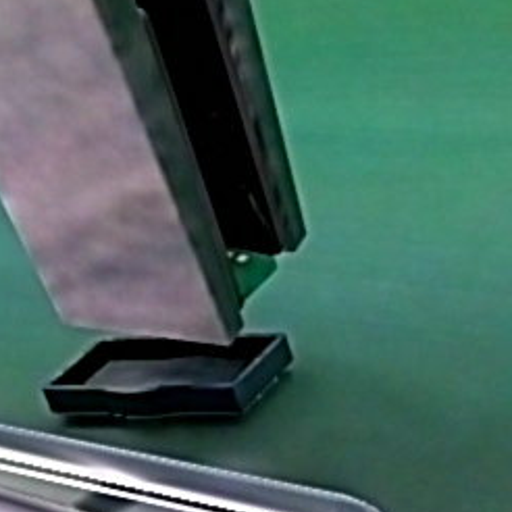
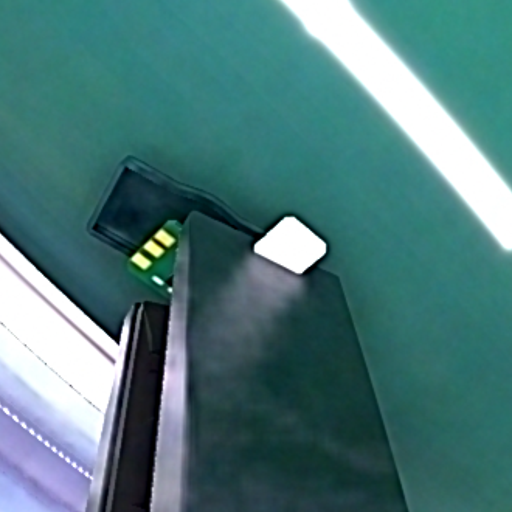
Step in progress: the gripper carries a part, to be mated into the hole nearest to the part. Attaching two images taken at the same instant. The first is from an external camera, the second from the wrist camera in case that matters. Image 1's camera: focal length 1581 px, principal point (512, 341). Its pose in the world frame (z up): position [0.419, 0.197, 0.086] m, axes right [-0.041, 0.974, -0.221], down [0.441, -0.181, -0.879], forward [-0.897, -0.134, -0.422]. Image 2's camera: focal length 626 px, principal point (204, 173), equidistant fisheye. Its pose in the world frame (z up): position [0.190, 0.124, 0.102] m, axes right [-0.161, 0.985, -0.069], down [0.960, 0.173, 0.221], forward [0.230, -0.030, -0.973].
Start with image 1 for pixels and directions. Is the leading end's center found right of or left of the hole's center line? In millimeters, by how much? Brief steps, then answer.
Leading end at (176, 270), hole at (162, 361)
Gap along the axis ≈ 13.8 mm
Pushed straight in, it lands at (207, 360)
Its miss has a component of 42.2 px right
Scale that way ≈ 7.39 px/mm
Offset = 42.2 / 7.39 = 5.7 mm
Answer: Right, 5.7 mm
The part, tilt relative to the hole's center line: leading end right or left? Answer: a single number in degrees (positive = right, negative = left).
+4
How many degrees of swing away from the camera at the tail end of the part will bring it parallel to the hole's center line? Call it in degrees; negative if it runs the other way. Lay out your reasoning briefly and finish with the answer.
If it were straight, the part would be seen about 71° from end-on
It's seen about 57° from end-on
Its tail end leans 71 - 57 = 14° toward the camera, so its leading end points away from the camera
Answer: +14
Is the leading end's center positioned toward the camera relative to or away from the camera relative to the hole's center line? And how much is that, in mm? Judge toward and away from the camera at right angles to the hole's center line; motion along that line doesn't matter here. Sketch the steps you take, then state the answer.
Image 1: leading end at (176, 270), hole at (162, 361)
Image 2: leading end at (221, 295), hole at (186, 242)
Let g be the gap along the axis, d the offset away from image 1's camera, and s the offset to the right in image 1
s ≈ 5.7 mm
In image 1 it looks 10.9 mm out along the axis: 0.93 g + 0.38 d - 0.01 s = 10.9
In image 2 it looks 6.3 mm out along the axis: 0.34 g - 0.83 d - 0.43 s = 6.3
Solving: g = 13.8 mm, d = -4.9 mm
Answer: Toward, 4.9 mm
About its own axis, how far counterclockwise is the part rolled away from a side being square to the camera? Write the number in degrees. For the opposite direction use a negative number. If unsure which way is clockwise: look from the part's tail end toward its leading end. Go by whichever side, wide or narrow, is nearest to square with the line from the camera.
+35
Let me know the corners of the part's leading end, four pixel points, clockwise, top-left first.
(74, 275), (127, 227), (281, 265), (229, 317)
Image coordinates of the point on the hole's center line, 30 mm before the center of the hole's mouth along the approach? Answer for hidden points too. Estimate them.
(90, 161)
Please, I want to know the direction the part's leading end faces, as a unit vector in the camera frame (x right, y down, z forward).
[0.21, 0.75, 0.63]
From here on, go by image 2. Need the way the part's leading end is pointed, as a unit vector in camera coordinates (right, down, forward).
[0.09, -0.45, 0.89]
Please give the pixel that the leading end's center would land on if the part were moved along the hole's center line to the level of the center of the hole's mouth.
(225, 263)
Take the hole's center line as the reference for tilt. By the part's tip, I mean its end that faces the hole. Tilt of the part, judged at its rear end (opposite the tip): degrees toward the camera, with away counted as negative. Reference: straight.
-14°
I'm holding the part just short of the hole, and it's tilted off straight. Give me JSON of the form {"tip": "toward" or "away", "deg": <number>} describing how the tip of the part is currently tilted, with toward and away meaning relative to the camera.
{"tip": "toward", "deg": 14}
